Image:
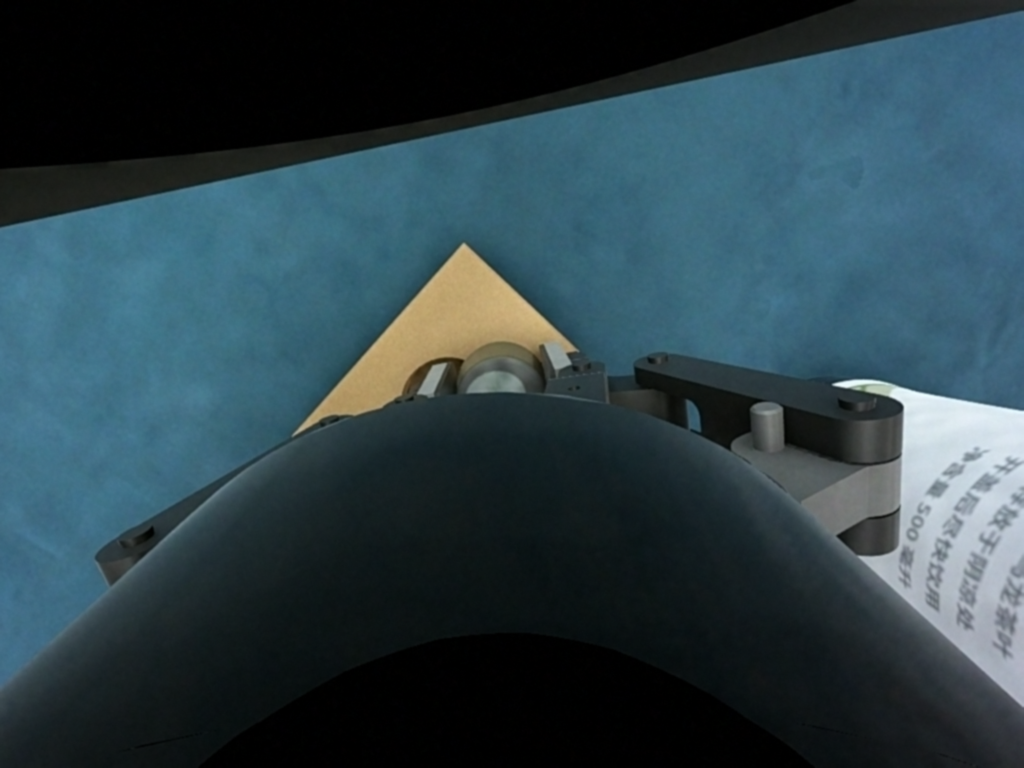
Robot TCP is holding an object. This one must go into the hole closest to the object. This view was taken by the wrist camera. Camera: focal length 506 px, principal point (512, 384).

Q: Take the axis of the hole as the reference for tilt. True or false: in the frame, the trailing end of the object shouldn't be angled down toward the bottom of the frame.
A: True
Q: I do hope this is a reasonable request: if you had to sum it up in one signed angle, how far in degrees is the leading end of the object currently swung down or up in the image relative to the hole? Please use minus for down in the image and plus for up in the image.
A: +9°
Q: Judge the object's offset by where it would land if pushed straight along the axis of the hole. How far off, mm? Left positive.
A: -19.1 mm
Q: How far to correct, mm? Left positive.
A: 19.1 mm
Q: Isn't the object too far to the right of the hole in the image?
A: Yes
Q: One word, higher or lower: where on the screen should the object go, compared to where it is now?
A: lower
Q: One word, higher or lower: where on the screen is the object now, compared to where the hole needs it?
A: higher
